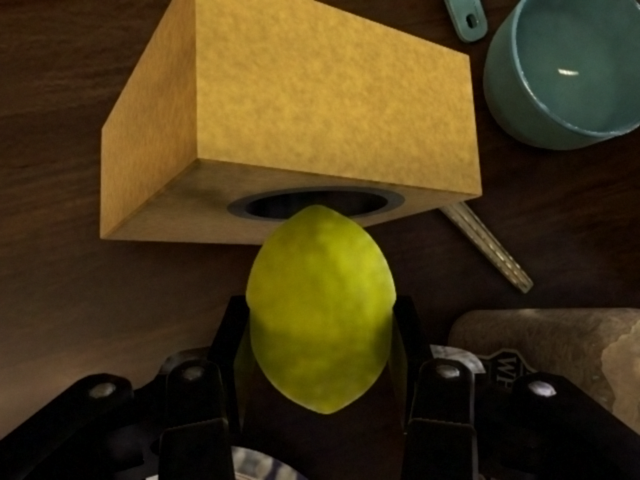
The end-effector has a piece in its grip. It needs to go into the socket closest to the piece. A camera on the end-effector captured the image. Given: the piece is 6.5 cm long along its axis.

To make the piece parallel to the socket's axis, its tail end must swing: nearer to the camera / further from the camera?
Nearer

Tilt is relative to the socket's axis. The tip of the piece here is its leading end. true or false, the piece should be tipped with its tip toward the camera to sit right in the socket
false

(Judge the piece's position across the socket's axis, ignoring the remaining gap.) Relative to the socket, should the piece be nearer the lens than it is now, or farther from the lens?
Farther

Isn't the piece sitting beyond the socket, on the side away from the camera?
No

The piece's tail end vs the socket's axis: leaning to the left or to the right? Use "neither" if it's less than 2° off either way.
neither

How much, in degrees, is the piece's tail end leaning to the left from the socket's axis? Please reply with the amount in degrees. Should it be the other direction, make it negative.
0.1

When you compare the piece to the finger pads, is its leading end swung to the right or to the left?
Left

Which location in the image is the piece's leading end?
(315, 204)

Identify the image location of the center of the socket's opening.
(316, 207)

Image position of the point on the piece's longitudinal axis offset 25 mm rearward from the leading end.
(319, 285)

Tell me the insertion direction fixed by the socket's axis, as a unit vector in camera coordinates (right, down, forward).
[-0.05, -0.99, 0.14]

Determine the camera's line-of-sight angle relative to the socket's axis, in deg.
78.2

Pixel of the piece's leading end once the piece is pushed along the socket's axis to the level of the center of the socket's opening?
(315, 197)

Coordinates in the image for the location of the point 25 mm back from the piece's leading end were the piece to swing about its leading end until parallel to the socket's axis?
(319, 285)
